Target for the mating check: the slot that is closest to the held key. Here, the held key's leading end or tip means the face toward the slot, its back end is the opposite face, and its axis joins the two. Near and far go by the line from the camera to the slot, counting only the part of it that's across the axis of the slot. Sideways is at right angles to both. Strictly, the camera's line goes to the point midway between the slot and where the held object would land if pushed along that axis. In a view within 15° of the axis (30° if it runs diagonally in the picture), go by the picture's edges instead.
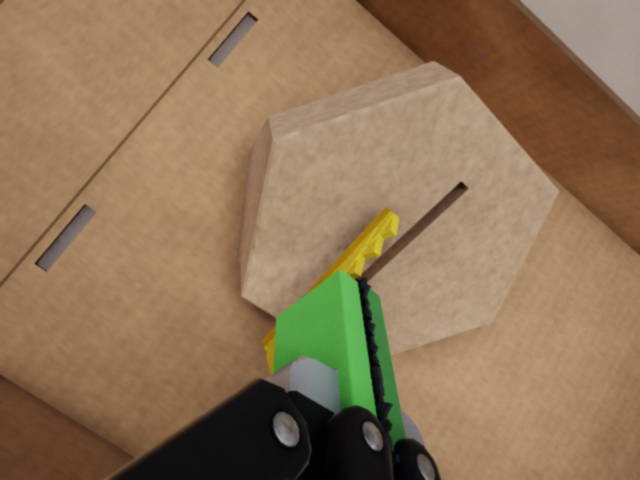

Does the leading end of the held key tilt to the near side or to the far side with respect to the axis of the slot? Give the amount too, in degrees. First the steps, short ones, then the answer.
Leading end at x=325, y=278
10 mm back along its center line: x=336, y=296
If it were straight, that would be at x=331, y=300
The difference has a component of 2.0 px to the near side
At about 3.15 px/mm, that's 2.0 / 3.15 = 0.6 mm
Its back end leans asin(0.6 / 10) = 3° that way, so its leading end points to the far side
Final answer: Far side, 3 degrees
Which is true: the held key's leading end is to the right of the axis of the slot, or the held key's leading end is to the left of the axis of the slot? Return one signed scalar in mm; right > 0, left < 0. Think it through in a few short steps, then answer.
Leading end at x=325, y=278, slot at x=399, y=245
Gap along the axis ≈ 12.7 mm
Pushed straight in, it lands at x=318, y=253
Its miss has a component of 78.1 px left
Scale that way ≈ 3.42 px/mm
Offset = 78.1 / 3.42 = 22.8 mm
Final answer: -22.8
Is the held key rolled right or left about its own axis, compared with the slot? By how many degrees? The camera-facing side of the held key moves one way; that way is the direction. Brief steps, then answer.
Across its leading end, its midline runs from x=264, y=343 to x=389, y=209
Matched to the slot, that would run from x=266, y=344 to x=388, y=207
So it's rolled about 1° right
Final answer: Right, 1 degree
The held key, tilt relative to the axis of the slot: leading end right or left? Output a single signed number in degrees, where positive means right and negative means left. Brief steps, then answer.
Leading end at x=325, y=278
10 mm back along its center line: x=336, y=296
If it were straight, that would be at x=331, y=300
The difference has a component of 5.6 px right
At about 3.97 px/mm, that's 5.6 / 3.97 = 1.4 mm
Its back end leans asin(1.4 / 10) = 8° that way, so its leading end points left
Final answer: -8
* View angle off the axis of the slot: 36 degrees
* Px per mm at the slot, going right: 3.4
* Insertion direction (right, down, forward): [-0.15, -0.50, 0.85]
